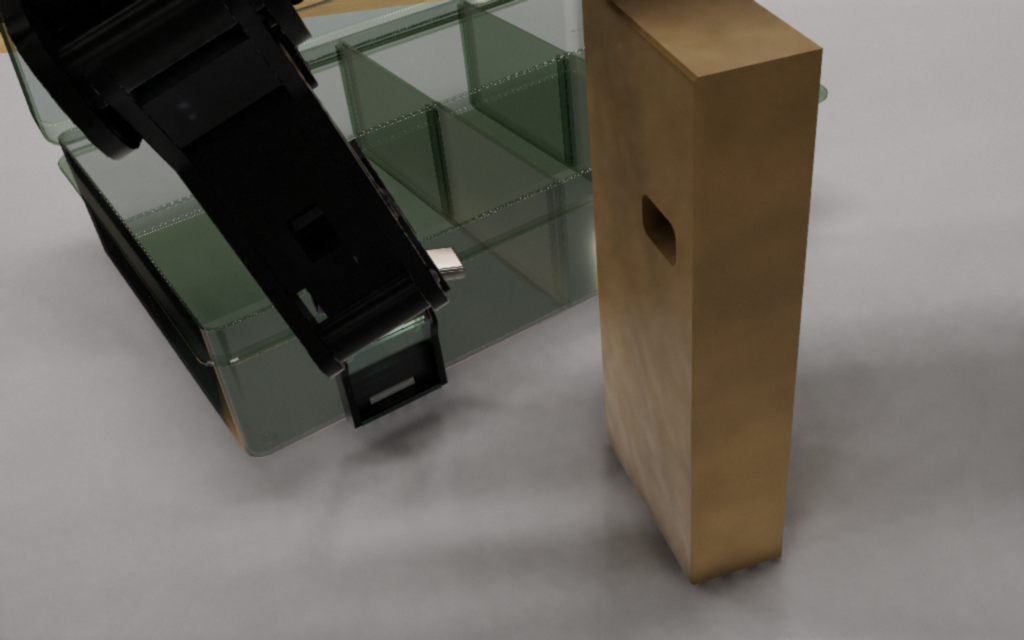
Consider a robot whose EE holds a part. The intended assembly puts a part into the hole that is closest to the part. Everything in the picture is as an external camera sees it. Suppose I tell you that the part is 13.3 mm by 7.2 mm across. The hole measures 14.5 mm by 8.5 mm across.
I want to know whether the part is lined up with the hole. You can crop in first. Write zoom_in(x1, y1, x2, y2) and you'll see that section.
zoom_in(410, 20, 740, 350)
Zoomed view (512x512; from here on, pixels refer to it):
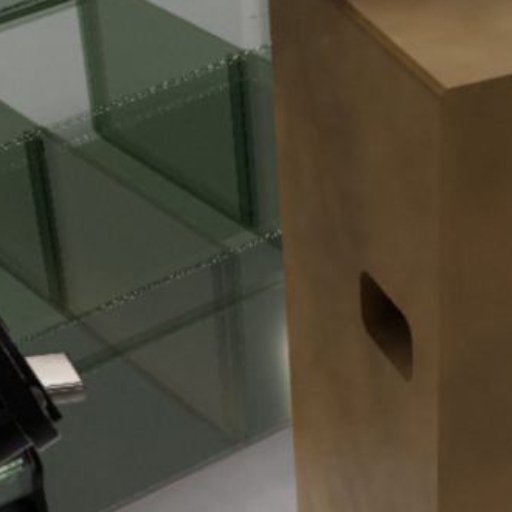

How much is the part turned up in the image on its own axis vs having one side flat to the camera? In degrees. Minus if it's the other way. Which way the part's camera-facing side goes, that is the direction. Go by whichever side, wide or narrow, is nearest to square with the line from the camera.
-34

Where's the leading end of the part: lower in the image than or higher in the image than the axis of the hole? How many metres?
Higher, 0.003 m

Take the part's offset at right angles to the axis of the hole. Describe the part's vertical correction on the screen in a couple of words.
Move it down

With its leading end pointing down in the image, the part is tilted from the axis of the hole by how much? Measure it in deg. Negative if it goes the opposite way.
7

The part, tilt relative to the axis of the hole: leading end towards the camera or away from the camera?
Away

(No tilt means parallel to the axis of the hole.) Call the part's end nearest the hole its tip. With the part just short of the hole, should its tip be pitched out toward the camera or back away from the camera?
Out toward the camera

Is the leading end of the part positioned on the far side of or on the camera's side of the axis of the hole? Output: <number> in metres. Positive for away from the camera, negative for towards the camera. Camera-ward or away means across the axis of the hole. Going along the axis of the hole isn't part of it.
0.004

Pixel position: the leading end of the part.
(75, 375)

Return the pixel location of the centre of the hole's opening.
(385, 325)

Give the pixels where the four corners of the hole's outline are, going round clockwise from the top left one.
(359, 263), (412, 325), (412, 389), (361, 325)

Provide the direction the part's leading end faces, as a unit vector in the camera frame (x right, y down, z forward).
[0.93, -0.13, 0.34]

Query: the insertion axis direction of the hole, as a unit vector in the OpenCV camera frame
[0.95, -0.25, 0.19]

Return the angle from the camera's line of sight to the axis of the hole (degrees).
71°

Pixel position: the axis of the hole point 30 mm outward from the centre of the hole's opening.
(132, 390)

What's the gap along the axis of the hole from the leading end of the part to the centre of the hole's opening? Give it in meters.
0.035 m

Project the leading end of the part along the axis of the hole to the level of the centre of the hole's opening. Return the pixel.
(367, 301)
